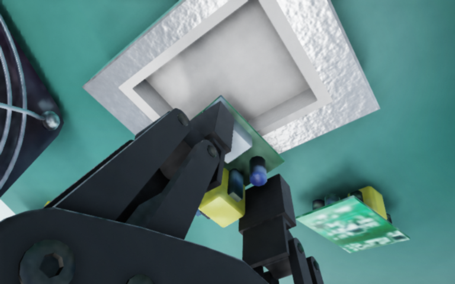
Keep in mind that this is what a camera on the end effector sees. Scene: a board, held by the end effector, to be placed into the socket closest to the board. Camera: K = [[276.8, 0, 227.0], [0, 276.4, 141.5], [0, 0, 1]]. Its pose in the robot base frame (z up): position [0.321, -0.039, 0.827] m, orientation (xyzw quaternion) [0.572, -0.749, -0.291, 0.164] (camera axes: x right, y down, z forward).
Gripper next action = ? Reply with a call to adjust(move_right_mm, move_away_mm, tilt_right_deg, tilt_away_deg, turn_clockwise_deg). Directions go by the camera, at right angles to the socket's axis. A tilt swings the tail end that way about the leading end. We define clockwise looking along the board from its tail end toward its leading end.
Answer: adjust(0.4, -28.4, -1, 6, 7)

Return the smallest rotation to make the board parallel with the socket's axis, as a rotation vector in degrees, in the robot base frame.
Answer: [-3, -5, 0]

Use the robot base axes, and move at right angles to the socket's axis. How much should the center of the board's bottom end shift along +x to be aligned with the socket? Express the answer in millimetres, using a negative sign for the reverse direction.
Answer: 24.9

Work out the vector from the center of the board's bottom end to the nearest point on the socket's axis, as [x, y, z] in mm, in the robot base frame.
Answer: [24.9, -13.6, 0.0]

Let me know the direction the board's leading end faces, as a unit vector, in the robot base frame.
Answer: [-0.09, 0.06, -0.99]

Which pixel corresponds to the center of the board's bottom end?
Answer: [208, 163]

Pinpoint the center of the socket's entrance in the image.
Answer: [223, 94]

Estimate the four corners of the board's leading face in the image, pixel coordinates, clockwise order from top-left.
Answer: [135, 166], [221, 94], [284, 159], [198, 214]

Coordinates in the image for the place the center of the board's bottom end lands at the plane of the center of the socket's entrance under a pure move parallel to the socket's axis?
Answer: [210, 153]
